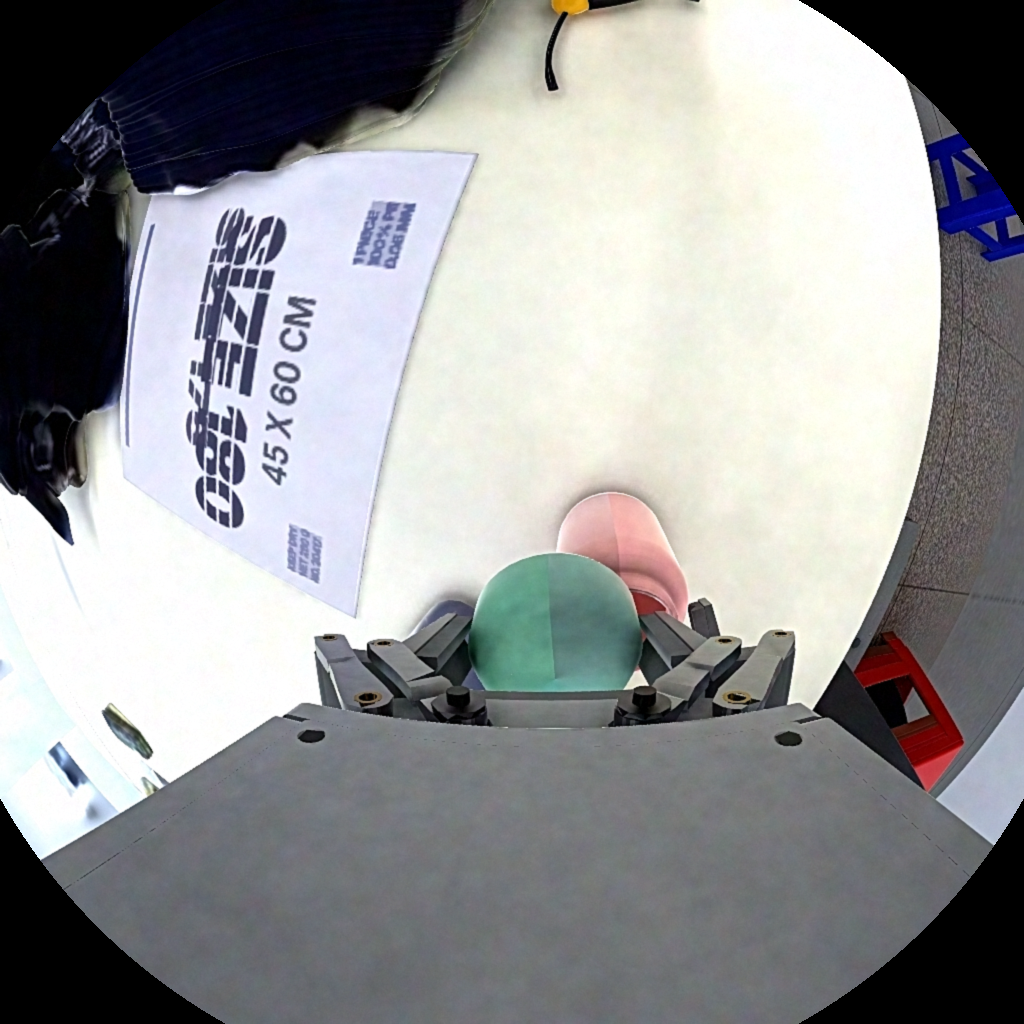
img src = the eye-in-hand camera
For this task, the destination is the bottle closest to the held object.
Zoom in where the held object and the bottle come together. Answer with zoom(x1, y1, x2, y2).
zoom(370, 430, 760, 820)
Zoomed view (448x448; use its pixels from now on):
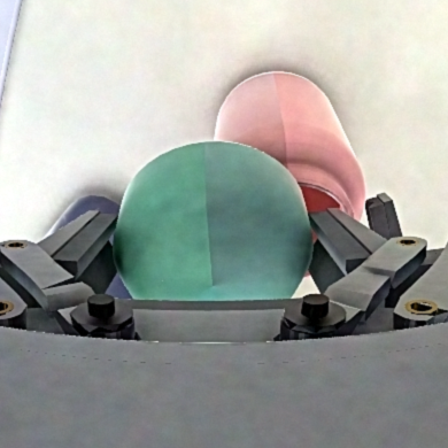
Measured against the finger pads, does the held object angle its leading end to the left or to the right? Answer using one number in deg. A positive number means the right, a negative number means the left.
-0.5
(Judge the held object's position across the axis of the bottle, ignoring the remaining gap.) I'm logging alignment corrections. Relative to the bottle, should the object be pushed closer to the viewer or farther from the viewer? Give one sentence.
It should be pushed farther from the viewer.
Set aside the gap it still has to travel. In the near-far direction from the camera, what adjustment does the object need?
Move it farther from the camera.
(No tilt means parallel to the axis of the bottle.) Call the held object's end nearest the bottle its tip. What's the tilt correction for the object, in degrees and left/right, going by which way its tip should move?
4.5° right
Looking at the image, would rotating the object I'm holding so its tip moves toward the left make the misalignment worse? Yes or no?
Yes
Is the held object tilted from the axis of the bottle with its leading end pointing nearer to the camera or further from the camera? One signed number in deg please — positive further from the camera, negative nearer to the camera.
0.2
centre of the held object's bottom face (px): (212, 218)
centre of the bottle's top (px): (289, 234)
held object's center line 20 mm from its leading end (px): (212, 248)
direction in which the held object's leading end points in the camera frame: [0.09, -0.32, 0.94]
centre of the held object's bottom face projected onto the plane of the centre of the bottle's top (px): (214, 208)
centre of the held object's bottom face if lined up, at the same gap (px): (290, 245)
